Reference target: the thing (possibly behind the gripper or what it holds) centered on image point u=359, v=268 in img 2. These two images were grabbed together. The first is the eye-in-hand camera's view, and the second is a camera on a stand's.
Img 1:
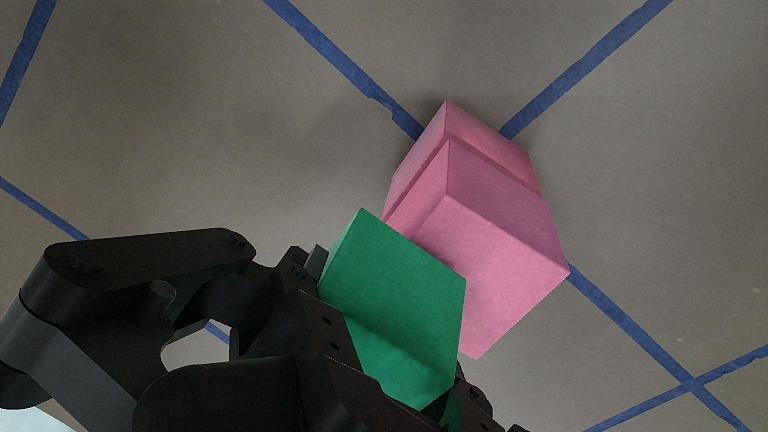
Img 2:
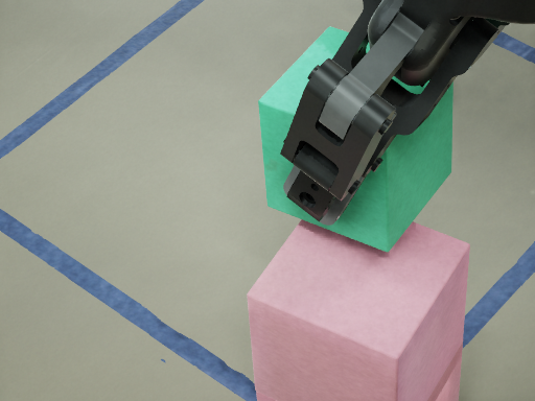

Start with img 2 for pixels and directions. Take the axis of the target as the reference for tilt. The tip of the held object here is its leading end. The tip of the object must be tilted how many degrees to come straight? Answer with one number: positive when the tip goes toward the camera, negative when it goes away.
-5.0°
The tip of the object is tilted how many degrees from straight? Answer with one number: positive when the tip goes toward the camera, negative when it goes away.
+5.0°
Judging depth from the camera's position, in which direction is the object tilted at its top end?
Away from the camera's position
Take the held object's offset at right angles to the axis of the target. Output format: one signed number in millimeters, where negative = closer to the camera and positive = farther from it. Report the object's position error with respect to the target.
32
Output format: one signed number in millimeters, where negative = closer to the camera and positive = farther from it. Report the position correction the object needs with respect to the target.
-32
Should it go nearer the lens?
Yes
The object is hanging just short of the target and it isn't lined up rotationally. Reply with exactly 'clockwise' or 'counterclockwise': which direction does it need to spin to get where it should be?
counterclockwise
